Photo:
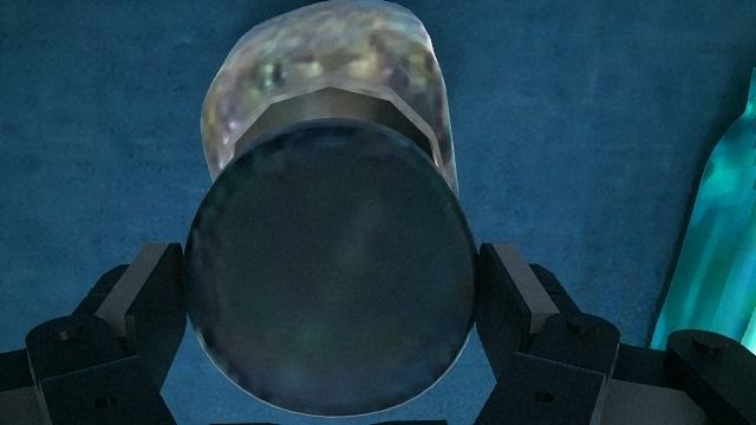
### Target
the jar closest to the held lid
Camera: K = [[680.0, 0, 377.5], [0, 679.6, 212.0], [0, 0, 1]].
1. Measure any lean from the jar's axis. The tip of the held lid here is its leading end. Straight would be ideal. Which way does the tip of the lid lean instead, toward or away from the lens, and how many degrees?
Away from the lens, 5°

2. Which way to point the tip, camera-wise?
Toward the camera.

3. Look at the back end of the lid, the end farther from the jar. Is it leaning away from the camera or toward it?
Toward it

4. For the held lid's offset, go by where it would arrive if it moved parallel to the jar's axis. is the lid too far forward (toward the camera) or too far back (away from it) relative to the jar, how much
too far back, 6.7 mm

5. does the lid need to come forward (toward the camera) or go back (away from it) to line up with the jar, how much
forward, 6.7 mm
